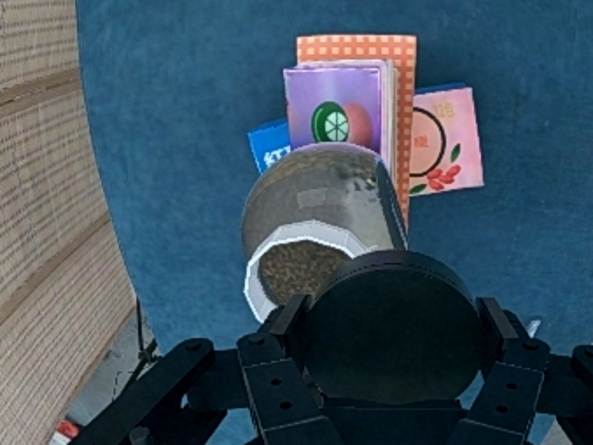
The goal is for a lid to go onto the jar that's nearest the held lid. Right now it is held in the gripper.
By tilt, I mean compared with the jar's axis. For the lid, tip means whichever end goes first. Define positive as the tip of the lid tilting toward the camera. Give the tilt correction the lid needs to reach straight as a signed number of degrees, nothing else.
8.4
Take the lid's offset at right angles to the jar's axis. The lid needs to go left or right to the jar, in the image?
Left
